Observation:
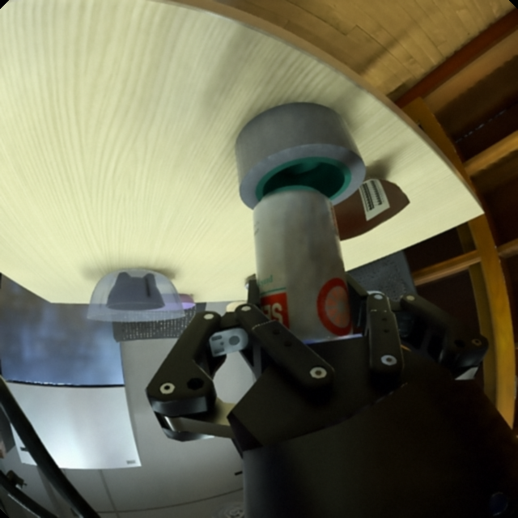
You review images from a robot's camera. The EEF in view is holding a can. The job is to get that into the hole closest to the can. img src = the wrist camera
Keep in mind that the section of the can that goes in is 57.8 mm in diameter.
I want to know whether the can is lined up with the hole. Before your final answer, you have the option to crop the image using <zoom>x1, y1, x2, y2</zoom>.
<zoom>140, 100, 430, 390</zoom>
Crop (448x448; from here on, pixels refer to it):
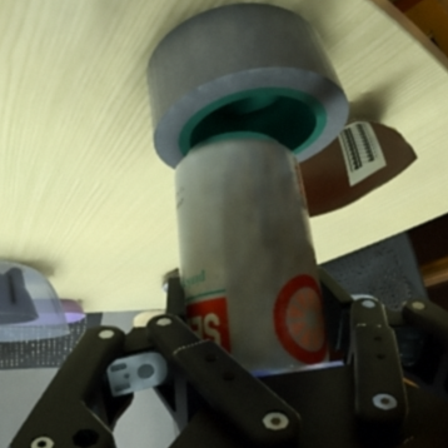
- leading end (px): [234, 158]
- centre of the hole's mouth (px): [254, 135]
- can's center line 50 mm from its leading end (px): [247, 261]
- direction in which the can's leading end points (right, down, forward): [-0.06, -0.95, 0.30]
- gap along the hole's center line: 7.8 mm
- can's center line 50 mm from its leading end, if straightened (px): [254, 261]
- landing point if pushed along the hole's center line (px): [231, 144]

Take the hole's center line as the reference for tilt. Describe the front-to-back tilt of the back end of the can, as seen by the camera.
Leaning toward the camera

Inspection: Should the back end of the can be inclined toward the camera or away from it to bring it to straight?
The back end should be inclined 2° away from the camera.

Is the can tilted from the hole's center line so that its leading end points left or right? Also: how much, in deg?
right, 4°

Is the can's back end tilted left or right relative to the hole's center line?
left

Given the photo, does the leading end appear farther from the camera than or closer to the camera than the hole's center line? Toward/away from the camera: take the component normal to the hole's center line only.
farther

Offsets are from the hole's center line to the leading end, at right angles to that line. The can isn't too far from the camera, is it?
Yes, it is.

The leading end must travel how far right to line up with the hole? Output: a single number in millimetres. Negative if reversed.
11.5

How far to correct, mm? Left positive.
-11.5 mm
